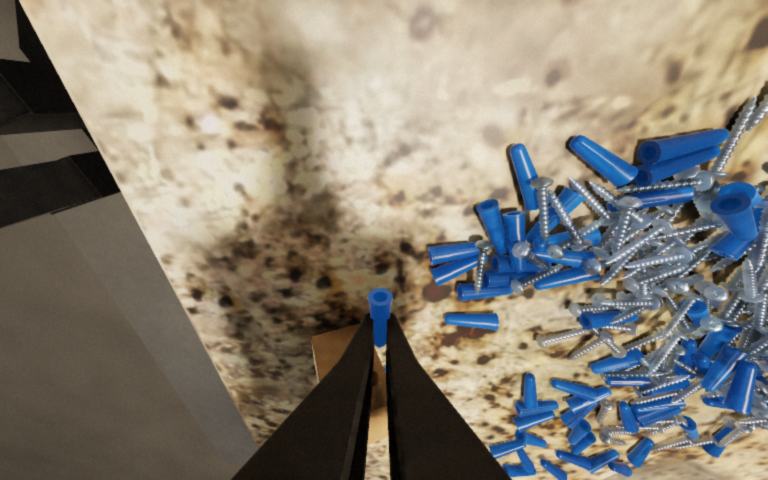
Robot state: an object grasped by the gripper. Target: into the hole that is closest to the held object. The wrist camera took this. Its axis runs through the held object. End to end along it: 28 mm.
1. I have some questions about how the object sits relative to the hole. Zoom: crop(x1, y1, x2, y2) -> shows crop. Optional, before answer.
crop(300, 290, 440, 430)
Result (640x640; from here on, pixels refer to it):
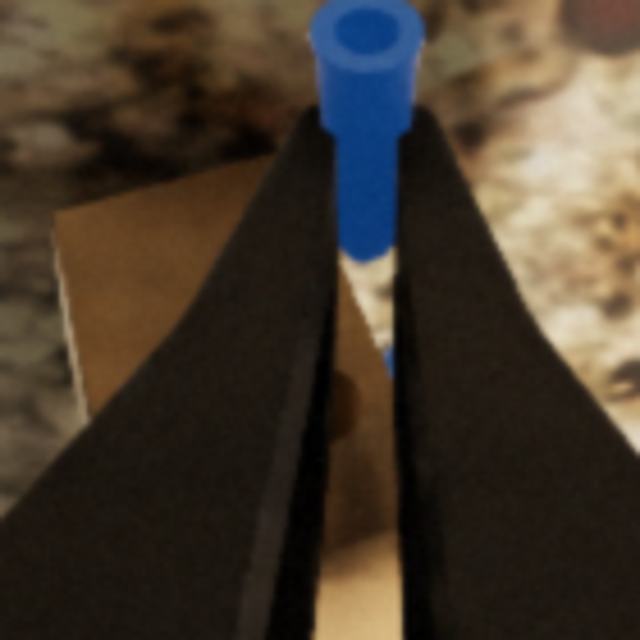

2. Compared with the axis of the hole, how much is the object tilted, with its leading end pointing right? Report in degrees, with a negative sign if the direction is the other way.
1

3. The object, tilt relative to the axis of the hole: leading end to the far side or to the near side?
far side

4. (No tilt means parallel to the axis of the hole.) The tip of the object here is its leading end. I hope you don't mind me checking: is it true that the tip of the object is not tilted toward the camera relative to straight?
Yes

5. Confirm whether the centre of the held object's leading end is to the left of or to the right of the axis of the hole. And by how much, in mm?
right, 4 mm

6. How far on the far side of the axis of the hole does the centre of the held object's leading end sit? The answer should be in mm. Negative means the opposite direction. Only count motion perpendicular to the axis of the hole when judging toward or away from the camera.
1

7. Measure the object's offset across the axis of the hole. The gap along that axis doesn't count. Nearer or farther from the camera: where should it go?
nearer
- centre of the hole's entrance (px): (319, 404)
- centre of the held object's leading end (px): (366, 244)
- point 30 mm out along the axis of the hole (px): (320, 192)
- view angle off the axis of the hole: 34°
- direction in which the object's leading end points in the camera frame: [-0.01, 0.84, 0.54]
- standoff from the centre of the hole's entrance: 22 mm
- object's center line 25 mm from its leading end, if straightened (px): (372, 37)
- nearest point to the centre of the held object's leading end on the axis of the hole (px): (320, 252)
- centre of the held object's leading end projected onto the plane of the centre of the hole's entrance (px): (361, 396)
